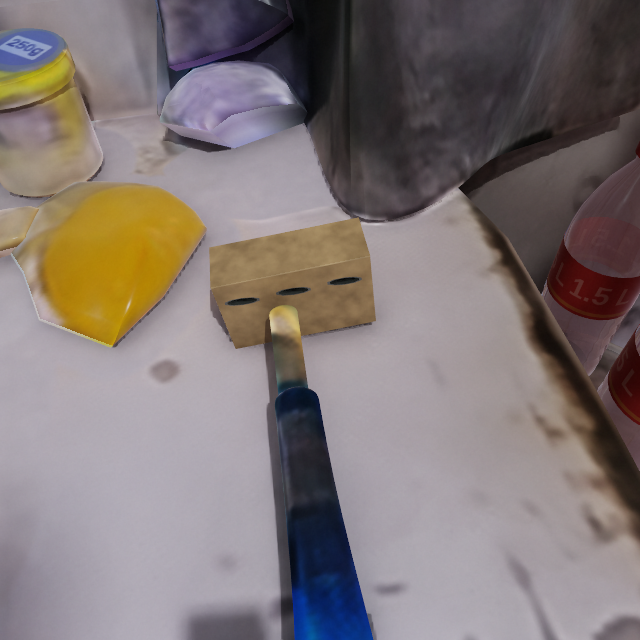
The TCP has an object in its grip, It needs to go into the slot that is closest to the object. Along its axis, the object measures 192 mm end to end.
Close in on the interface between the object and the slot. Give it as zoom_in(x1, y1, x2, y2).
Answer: zoom_in(200, 260, 320, 380)
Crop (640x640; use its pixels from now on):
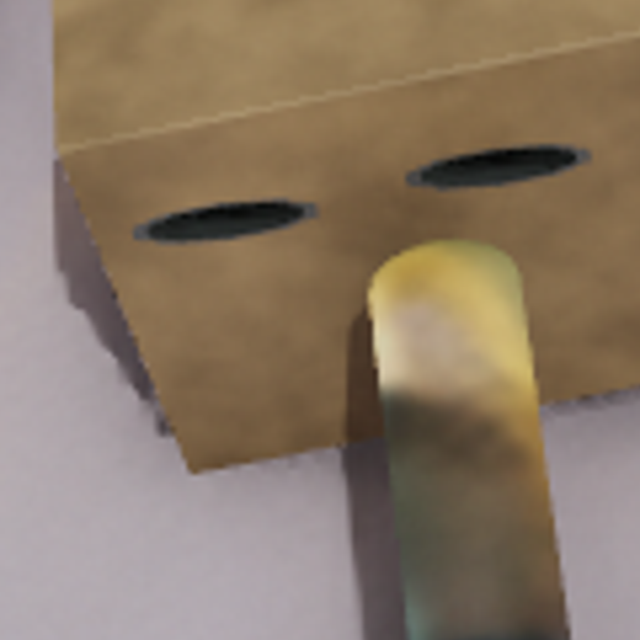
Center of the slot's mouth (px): [498, 167]
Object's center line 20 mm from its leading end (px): [462, 421]
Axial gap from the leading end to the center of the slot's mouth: 6 mm
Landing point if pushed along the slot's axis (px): [431, 192]

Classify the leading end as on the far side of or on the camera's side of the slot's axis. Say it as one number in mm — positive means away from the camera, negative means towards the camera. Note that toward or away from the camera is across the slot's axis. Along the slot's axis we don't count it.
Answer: +2
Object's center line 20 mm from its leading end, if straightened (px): [463, 418]

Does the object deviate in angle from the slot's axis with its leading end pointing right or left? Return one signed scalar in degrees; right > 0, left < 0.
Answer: 0

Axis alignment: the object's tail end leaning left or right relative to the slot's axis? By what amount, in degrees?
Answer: 0 degrees
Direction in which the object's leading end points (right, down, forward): [-0.14, -0.76, 0.64]
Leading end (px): [438, 242]
